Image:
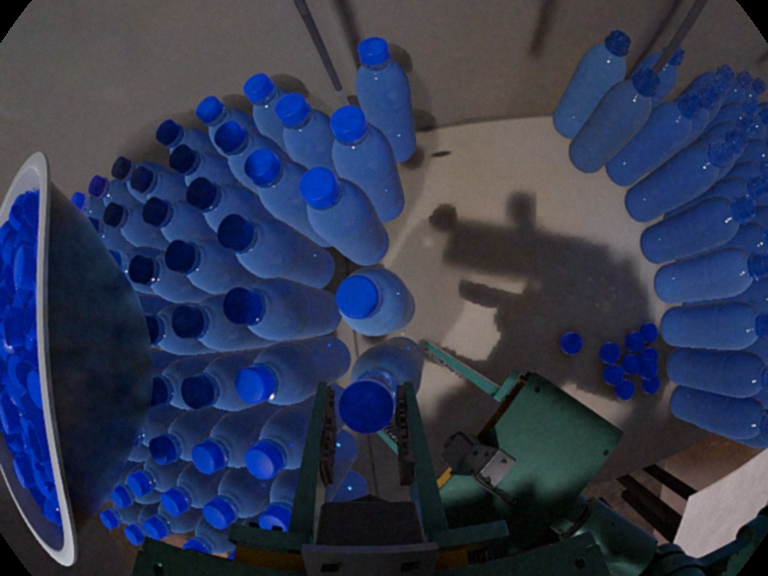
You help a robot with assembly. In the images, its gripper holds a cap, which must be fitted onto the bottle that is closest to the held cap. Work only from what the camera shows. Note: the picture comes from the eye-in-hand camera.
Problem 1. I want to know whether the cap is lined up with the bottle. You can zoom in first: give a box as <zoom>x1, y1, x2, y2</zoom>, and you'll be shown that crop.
<zoom>320, 340, 420, 440</zoom>
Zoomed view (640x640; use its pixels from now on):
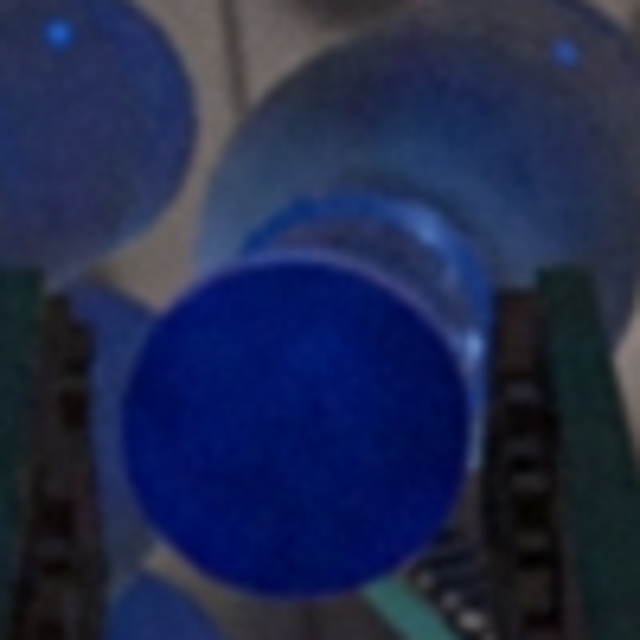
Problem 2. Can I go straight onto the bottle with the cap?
No. Tilt the cap's back end 11° left and 9° down in the image, pivoting on its leading end. Shift the cap 2 mm left and 3 mm down in the image. Then guide it straight on.
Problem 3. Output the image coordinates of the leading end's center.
(296, 414)
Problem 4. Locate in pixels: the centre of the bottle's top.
(331, 366)
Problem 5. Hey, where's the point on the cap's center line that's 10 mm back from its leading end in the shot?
(296, 428)
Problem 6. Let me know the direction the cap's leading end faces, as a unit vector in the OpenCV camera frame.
[-0.06, 0.25, 0.97]
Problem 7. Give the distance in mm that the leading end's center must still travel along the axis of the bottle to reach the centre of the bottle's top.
28 mm
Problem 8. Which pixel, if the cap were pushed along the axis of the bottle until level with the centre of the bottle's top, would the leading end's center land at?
(353, 340)
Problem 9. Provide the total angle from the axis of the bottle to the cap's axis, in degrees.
14
